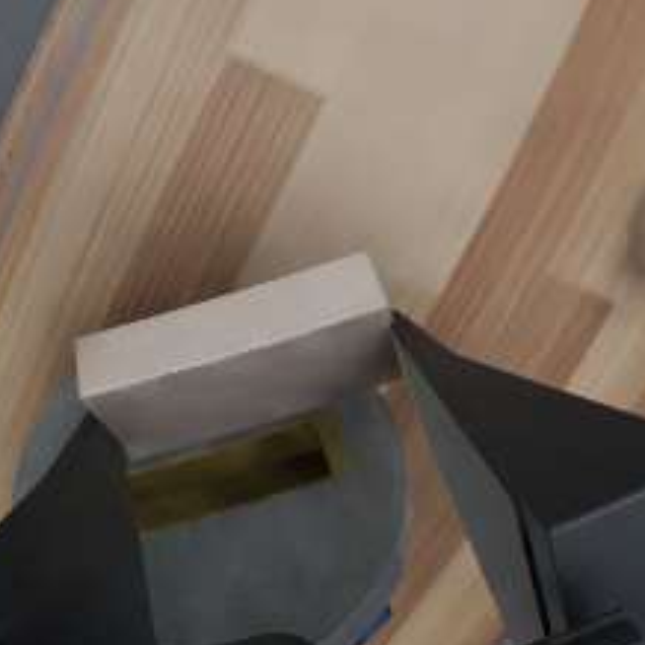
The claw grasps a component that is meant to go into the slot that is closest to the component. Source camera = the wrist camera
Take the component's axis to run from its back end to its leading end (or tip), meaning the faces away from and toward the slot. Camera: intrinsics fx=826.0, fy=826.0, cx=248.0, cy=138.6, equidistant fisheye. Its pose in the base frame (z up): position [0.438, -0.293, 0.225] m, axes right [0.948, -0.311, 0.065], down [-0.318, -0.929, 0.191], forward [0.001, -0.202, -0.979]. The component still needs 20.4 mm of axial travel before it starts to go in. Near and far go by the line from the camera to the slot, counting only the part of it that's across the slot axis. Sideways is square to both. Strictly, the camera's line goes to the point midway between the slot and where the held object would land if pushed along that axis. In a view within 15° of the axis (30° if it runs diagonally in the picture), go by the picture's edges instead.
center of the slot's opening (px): (197, 486)
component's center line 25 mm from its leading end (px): (229, 334)
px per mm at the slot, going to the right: 4.3
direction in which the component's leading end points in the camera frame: [0.23, 0.71, 0.67]
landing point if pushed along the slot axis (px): (278, 432)
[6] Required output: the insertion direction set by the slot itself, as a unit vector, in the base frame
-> [0.00, -0.83, -0.55]
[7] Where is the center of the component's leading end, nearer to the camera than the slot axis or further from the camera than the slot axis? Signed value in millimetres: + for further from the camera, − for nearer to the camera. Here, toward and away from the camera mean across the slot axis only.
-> 0
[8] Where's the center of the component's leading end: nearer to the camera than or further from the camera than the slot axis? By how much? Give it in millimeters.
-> 0 mm
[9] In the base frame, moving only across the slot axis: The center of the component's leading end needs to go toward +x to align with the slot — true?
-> no
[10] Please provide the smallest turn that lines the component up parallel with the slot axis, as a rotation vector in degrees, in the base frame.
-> [3, 0, 0]
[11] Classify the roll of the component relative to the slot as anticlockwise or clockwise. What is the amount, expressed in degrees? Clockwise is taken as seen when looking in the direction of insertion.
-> clockwise, 1°
